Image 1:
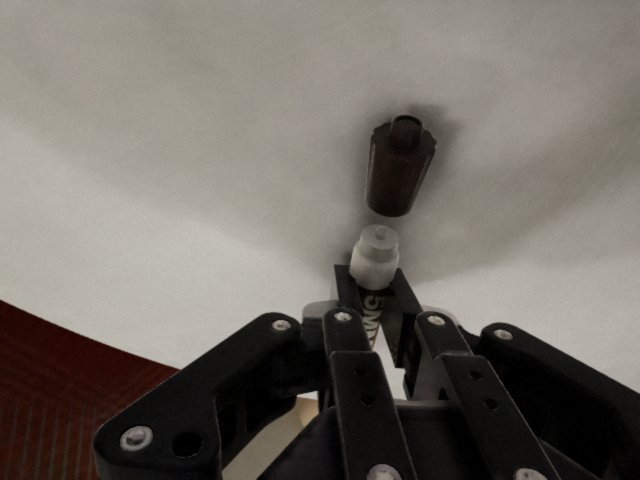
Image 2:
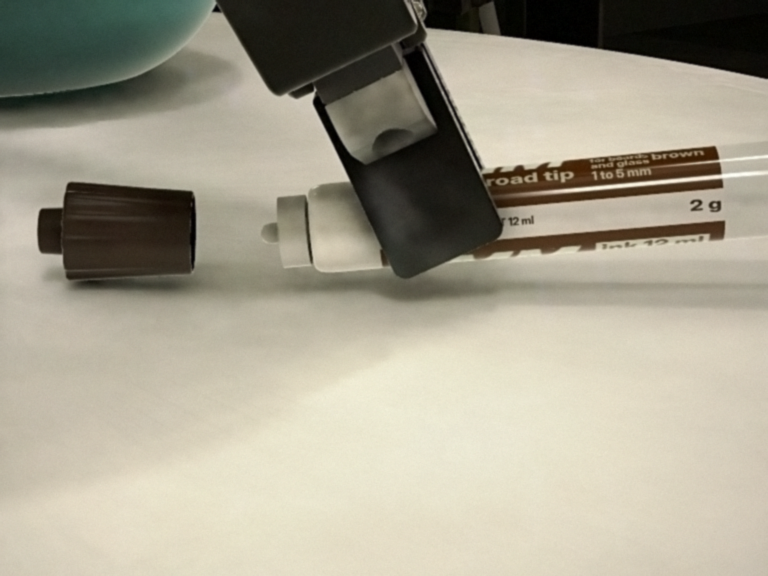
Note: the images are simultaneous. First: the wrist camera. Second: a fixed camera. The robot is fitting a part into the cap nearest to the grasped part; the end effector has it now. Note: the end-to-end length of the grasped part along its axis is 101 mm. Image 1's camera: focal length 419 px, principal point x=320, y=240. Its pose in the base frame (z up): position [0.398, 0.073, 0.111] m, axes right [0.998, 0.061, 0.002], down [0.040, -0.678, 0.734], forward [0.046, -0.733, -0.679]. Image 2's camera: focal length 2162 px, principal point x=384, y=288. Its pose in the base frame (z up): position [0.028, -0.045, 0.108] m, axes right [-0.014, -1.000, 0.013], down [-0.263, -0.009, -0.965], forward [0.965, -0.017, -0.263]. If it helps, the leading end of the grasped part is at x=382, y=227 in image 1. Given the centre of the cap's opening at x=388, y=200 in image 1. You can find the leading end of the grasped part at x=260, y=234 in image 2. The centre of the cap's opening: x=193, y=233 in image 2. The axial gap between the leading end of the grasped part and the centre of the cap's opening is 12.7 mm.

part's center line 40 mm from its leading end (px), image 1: x=364, y=303
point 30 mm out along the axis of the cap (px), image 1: x=374, y=259
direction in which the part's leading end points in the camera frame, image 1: [0.09, -0.75, -0.65]
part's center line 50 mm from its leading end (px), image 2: x=524, y=210
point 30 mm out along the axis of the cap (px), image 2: x=351, y=235
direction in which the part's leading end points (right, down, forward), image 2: [-1.00, 0.09, 0.04]
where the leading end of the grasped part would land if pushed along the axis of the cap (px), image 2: x=193, y=233
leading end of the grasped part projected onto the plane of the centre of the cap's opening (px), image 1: x=388, y=200
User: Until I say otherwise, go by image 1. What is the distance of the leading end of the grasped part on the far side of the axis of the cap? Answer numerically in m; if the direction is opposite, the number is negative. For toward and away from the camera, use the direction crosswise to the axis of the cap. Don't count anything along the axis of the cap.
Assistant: 0.000
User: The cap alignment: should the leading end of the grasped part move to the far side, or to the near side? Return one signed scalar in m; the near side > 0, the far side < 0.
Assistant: 0.000
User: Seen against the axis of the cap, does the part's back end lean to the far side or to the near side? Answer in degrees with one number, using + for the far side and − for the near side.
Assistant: -7
